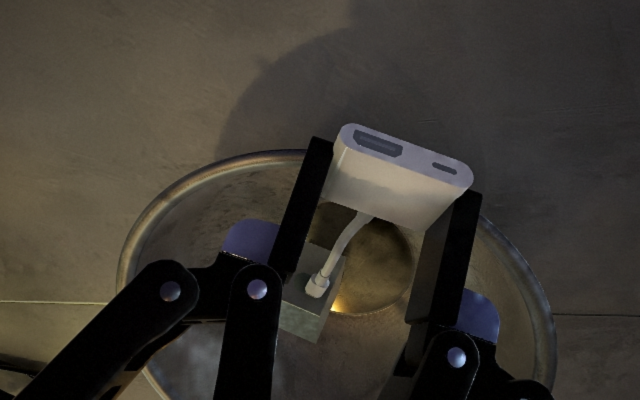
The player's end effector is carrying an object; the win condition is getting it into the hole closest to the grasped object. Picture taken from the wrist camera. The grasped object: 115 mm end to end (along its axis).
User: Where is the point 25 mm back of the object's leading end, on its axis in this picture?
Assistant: (323, 276)
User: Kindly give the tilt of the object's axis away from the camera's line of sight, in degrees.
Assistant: 22
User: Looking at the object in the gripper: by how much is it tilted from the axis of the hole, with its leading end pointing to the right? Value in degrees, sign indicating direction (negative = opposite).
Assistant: -11
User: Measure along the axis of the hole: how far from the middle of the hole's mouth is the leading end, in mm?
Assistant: 2 mm
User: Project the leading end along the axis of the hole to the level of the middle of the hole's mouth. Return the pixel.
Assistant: (310, 296)
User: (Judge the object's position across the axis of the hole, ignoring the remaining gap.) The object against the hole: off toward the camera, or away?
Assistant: toward the camera
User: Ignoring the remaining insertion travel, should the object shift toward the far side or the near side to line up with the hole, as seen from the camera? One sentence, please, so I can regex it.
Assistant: It should shift toward the far side.
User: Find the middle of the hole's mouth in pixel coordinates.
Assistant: (306, 283)
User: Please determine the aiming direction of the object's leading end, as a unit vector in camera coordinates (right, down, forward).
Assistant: [-0.23, 0.49, 0.84]
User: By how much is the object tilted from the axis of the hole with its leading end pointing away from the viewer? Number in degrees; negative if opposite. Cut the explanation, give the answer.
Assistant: 4
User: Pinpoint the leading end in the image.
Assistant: (310, 295)
